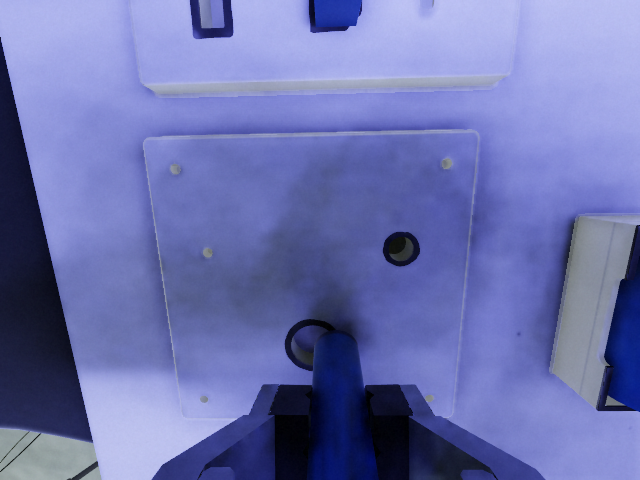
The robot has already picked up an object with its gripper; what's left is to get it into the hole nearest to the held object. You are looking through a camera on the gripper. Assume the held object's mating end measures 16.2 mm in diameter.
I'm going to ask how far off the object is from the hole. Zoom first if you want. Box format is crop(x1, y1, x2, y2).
crop(210, 220, 470, 480)
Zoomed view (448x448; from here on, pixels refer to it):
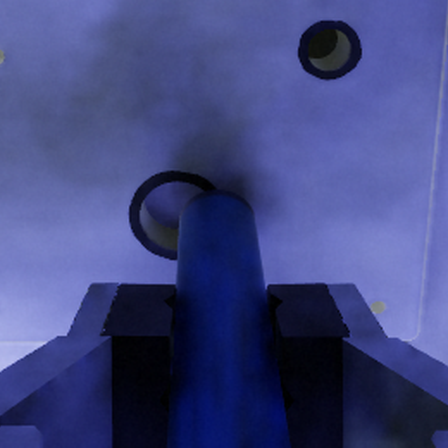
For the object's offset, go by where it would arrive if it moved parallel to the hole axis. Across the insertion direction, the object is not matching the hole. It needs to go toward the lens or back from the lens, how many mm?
Back from the lens, 1.2 mm.
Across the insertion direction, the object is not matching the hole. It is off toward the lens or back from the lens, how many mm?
Toward the lens, 1.2 mm.
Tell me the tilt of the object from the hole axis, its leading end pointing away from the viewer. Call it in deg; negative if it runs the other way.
-7.5
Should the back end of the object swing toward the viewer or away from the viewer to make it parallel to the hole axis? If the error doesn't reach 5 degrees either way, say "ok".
toward
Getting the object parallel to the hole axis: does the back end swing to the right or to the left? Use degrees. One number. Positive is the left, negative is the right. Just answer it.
-0.5
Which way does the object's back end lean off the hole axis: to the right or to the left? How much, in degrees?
0.5 degrees left
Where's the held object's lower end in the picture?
(217, 219)
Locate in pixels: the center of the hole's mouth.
(178, 216)
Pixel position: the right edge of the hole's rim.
(217, 217)
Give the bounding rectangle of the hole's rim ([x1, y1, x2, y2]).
[139, 181, 216, 250]
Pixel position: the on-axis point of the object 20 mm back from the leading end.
(220, 298)
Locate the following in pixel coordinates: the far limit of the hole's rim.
(178, 251)
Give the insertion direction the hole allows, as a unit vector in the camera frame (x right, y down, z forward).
[0.02, -0.21, 0.98]
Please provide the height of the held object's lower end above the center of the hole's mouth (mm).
2.8
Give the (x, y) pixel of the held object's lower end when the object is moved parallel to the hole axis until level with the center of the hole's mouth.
(216, 212)
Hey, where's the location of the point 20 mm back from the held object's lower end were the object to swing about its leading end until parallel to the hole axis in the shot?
(221, 286)
